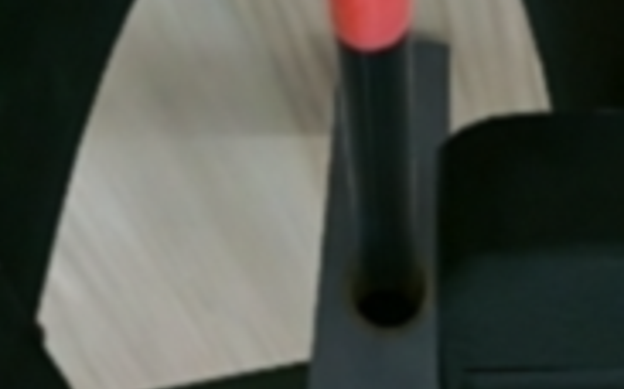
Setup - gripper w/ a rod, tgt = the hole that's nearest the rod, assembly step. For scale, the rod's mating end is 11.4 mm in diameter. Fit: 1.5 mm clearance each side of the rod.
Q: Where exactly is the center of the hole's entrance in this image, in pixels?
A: x=388, y=286

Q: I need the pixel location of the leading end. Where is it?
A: x=387, y=258

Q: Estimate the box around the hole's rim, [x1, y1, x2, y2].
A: [350, 246, 426, 328]

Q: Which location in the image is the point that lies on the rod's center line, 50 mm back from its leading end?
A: x=378, y=117

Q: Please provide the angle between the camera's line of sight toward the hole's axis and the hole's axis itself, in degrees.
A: 26°

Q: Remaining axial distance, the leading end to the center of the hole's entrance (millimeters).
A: 2.4 mm

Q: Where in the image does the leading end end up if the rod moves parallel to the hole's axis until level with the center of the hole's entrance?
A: x=387, y=265

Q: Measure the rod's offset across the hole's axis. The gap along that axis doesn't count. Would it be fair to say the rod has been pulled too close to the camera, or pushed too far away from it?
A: pushed

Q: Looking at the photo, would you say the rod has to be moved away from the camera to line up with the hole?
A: No

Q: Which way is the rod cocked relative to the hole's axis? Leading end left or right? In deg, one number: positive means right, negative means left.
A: 4

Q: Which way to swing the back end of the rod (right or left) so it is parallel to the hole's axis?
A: Right

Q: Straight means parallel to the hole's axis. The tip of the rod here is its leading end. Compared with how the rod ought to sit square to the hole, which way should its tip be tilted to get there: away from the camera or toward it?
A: Toward it

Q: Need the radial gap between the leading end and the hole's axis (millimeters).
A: 3.8 mm

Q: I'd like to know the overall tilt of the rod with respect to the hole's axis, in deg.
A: 6°
